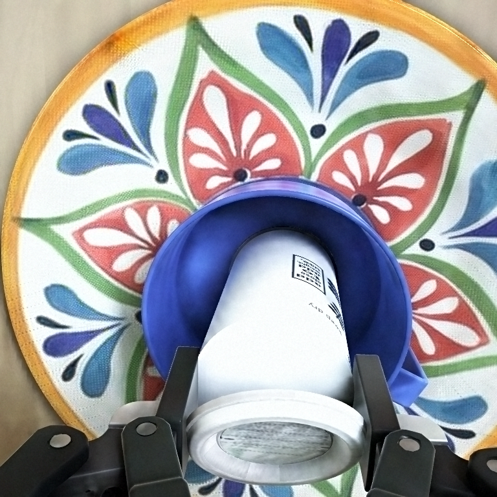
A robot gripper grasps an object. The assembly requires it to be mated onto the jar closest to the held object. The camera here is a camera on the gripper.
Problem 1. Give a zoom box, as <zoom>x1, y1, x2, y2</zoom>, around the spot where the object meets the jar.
<zoom>120, 217, 400, 497</zoom>
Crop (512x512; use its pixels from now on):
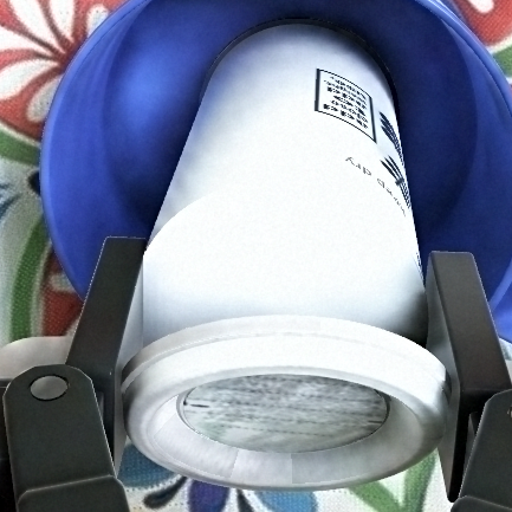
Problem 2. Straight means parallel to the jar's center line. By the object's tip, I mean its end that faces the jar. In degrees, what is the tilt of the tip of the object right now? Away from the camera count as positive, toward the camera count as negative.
-32°
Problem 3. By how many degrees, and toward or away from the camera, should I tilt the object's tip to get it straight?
32 degrees, away from the camera.
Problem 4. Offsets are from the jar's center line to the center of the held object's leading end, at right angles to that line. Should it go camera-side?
Yes.
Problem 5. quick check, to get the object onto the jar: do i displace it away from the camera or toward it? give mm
toward the camera, 3.1 mm
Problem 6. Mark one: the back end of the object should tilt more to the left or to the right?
left
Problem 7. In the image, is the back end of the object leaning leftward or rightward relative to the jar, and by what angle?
Rightward, 5°
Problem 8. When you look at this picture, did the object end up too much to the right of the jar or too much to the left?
right
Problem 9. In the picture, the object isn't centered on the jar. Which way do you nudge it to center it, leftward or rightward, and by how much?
Leftward, 1.9 mm
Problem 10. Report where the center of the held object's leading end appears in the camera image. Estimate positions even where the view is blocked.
[284, 395]
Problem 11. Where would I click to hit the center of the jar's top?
[278, 319]
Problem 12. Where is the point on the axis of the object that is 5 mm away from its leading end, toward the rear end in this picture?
[284, 428]
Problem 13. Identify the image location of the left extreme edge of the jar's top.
[128, 305]
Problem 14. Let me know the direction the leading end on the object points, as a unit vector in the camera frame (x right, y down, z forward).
[0.02, -0.75, 0.67]
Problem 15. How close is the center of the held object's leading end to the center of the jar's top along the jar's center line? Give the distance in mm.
16.6 mm
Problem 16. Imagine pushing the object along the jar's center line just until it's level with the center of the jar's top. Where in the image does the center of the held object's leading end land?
[288, 337]
